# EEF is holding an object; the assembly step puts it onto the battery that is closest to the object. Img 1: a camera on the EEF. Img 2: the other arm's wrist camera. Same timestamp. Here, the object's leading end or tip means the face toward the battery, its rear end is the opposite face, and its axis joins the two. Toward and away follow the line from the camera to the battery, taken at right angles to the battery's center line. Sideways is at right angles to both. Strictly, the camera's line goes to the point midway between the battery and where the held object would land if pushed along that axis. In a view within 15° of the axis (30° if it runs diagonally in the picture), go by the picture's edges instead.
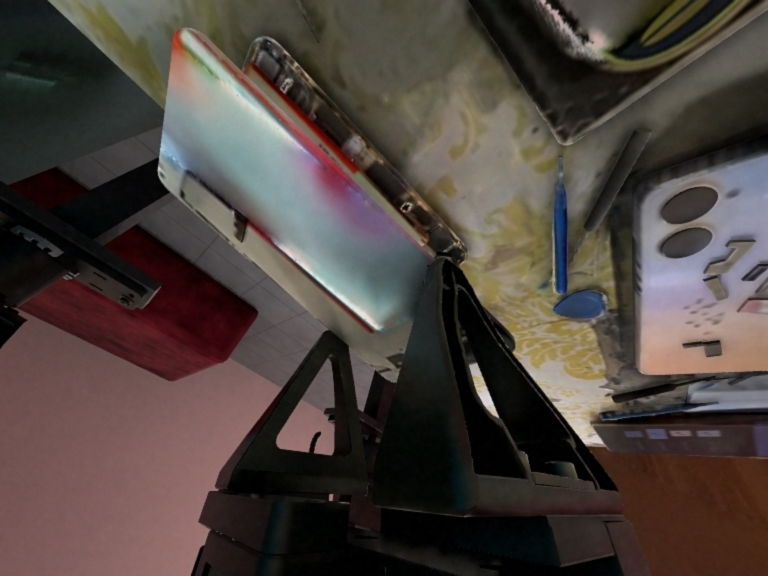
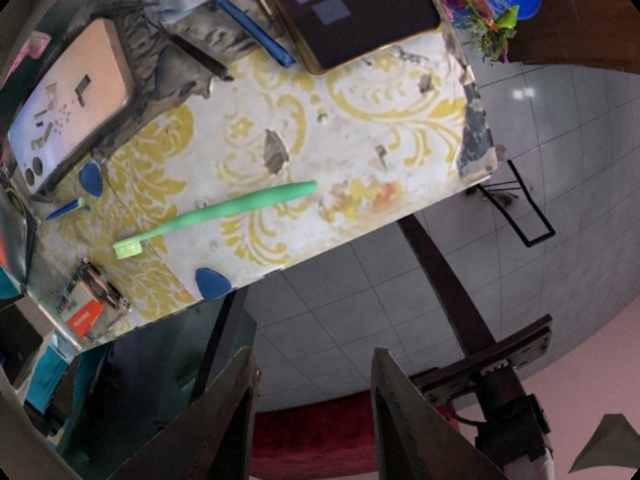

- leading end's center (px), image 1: (333, 256)
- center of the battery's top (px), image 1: (326, 192)
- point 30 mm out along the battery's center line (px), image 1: (305, 219)
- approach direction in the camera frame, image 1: [0.23, -0.71, 0.67]
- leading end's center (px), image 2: (49, 331)
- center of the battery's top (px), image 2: (80, 314)
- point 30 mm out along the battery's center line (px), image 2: (67, 331)
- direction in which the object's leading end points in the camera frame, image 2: [0.14, -0.55, 0.82]
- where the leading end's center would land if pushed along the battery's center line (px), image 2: (74, 300)
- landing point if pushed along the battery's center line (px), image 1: (366, 198)
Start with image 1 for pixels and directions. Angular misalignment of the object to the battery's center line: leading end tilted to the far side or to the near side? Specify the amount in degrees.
far side, 3 degrees
